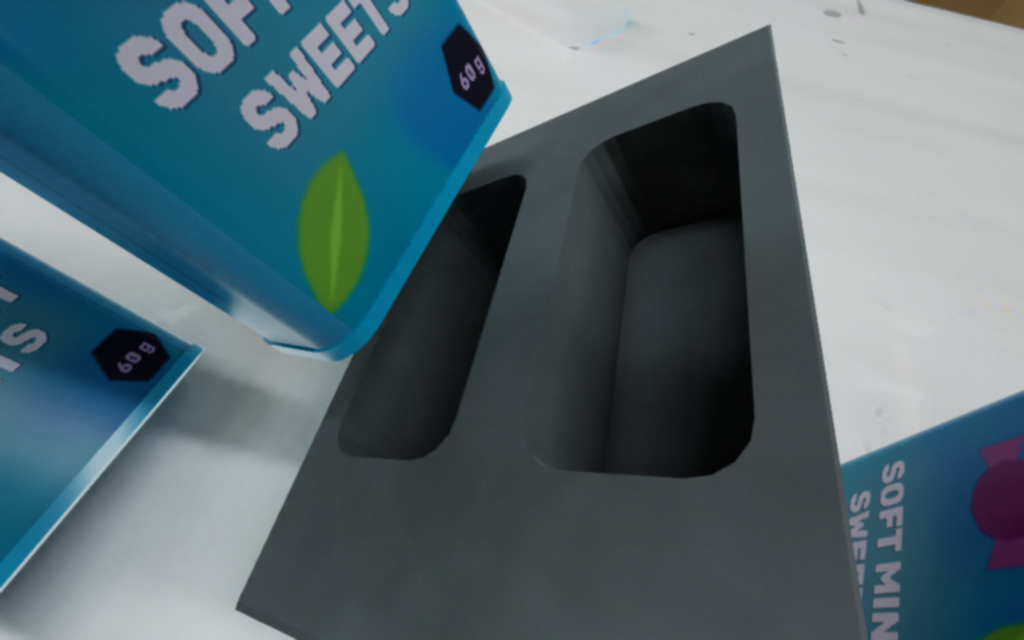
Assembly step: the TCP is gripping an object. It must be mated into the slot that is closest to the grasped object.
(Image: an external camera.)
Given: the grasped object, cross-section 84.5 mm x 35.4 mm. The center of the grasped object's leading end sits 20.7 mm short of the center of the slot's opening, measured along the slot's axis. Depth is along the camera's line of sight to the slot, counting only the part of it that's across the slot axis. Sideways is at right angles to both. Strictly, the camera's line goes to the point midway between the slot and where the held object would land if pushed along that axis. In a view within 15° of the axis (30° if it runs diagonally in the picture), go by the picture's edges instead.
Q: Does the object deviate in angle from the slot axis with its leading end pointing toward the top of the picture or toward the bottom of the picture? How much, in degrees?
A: 2 degrees down

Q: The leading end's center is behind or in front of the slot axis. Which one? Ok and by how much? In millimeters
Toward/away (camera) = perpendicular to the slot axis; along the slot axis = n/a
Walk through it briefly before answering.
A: Leading end at [401, 208], slot at [440, 296]
Gap along the axis ≈ 20.7 mm
Pushed straight in, it lands at [452, 261]
Its miss has a component of 15.1 px away from the viewer
Scale that way ≈ 1.94 px/mm
Offset = 15.1 / 1.94 = 7.8 mm
=> 7.8 mm behind

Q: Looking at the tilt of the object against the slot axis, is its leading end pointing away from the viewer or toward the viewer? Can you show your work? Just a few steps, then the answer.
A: Leading end at [401, 208]
30 mm back along its center line: [305, 99]
If it were straight, that would be at [299, 103]
The difference has a component of 1.0 px toward the viewer
At about 0.71 px/mm, that's 1.0 / 0.71 = 1.4 mm
Its rear end leans asin(1.4 / 30) = 3° that way, so its leading end points away from the viewer
=> away

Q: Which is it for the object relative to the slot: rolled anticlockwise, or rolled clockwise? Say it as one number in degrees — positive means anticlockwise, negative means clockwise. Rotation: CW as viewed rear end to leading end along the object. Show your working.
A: Across its leading end, its midline runs from [304, 356] to [471, 101]
Matched to the slot, that would run from [325, 357] to [451, 108]
So it's rolled about 10° clockwise
=> -10

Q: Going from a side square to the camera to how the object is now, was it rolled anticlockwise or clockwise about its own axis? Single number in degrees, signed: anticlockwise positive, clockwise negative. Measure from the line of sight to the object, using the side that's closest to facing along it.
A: +34
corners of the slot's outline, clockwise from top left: [438, 202], [532, 167], [442, 462], [326, 454]
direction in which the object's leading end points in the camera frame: [0.47, 0.56, 0.68]
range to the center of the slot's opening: 11.9 cm
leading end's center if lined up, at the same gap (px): [383, 244]
